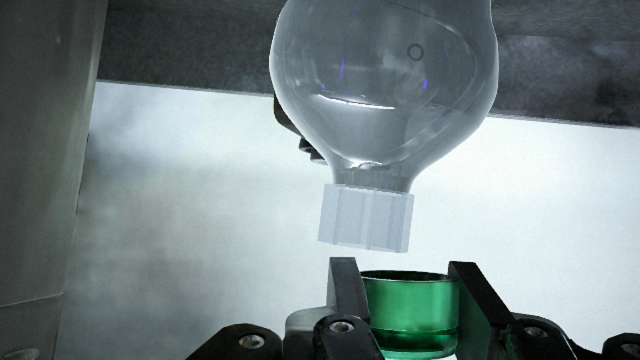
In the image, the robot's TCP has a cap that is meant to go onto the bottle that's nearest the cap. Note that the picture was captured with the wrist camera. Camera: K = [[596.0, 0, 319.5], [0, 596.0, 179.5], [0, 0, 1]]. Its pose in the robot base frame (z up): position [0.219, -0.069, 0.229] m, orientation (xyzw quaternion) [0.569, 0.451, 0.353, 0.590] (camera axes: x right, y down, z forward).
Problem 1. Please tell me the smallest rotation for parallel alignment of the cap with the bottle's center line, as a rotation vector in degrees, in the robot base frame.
[6, -2, 0]

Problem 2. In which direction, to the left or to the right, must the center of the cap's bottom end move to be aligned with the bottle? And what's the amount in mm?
12.2 mm left

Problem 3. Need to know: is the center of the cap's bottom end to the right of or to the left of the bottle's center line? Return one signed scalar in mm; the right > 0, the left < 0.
12.2

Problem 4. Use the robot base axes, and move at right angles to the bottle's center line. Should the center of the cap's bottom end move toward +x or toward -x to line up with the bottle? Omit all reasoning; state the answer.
-x

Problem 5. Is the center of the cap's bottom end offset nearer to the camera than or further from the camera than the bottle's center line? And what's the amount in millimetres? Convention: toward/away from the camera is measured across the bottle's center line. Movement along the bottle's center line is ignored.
Can't tell exactly from this view: probably between 4.0 mm nearer and 15.0 mm further. I'd look again from closer, or from another side.

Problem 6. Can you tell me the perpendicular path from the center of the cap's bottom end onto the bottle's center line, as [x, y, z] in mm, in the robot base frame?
[-4.3, -11.5, 0.0]

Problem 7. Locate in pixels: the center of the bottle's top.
(362, 246)

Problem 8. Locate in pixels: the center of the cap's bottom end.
(403, 275)

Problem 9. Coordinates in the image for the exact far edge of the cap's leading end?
(402, 270)

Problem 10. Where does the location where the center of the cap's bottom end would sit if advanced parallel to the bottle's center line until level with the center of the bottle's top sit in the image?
(406, 252)

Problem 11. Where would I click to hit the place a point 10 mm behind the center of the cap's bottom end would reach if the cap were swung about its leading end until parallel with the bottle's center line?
(399, 311)

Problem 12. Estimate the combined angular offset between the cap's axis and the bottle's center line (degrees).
6
